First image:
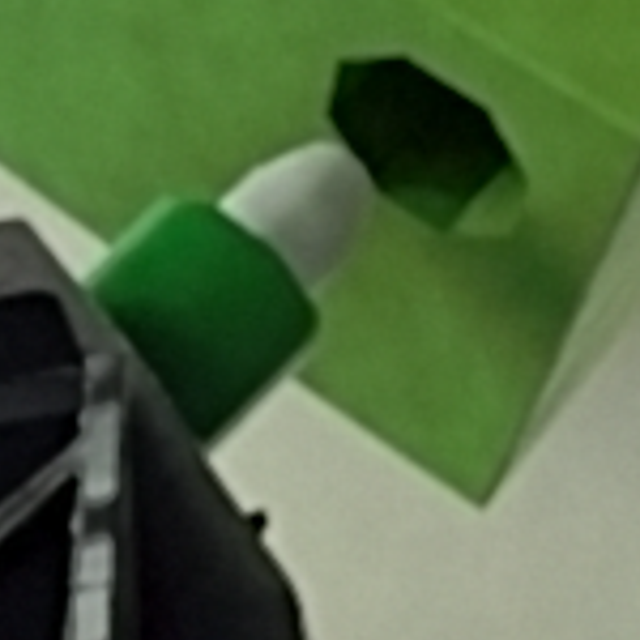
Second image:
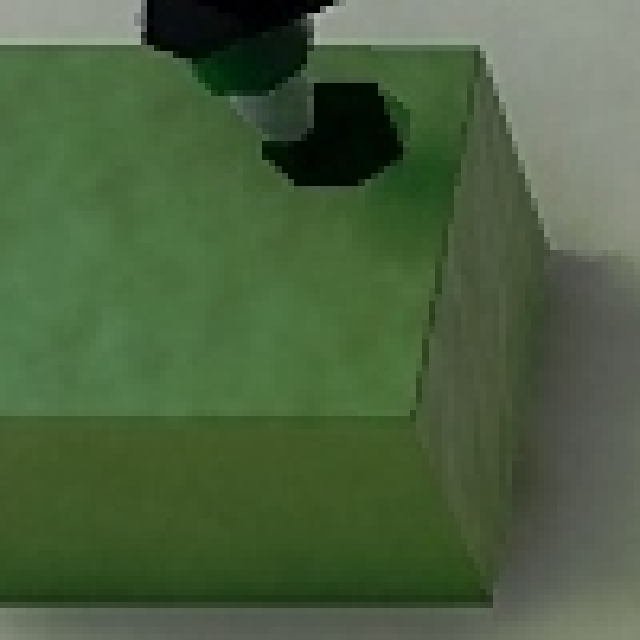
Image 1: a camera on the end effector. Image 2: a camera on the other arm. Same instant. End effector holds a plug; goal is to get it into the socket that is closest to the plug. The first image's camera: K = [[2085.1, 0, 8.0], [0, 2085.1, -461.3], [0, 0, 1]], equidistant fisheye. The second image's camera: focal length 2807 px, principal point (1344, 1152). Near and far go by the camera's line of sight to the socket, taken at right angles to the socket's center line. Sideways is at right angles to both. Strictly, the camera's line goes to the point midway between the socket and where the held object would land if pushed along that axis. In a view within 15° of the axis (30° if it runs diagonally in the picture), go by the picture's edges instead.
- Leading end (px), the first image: (343, 172)
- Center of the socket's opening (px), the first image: (425, 149)
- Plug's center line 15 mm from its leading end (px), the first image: (167, 346)
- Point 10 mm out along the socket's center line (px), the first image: (319, 266)
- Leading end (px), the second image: (289, 126)
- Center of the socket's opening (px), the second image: (337, 133)
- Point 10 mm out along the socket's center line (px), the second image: (302, 49)
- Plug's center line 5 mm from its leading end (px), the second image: (268, 84)
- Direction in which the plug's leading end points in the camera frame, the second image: [0.03, 0.41, 0.91]
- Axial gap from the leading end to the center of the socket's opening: 3.0 mm
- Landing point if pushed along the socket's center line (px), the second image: (299, 150)
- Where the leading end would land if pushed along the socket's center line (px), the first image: (374, 140)
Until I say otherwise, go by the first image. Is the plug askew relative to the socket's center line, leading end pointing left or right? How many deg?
Right, 2 deg
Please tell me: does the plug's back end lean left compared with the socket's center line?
Yes
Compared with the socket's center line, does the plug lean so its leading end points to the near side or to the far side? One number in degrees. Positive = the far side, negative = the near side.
-2
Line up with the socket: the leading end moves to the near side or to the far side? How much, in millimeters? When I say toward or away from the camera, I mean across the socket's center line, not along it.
Near side, 2.9 mm
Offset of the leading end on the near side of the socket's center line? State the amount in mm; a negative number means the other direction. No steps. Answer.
-2.9
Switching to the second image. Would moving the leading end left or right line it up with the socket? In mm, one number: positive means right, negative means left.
3.8
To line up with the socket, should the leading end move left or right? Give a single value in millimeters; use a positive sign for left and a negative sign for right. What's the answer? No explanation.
-3.8
